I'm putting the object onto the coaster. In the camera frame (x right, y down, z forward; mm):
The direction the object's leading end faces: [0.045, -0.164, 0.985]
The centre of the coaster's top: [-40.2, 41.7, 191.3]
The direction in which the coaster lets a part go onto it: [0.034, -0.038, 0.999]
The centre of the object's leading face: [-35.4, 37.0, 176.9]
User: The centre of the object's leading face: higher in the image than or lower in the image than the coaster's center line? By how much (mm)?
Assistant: Higher, 5 mm

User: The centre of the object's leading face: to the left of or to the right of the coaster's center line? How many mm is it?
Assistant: Right, 5 mm

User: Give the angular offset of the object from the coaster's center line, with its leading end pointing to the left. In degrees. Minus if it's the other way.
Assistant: -1

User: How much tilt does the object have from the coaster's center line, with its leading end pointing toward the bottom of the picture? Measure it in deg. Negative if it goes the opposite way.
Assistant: -7
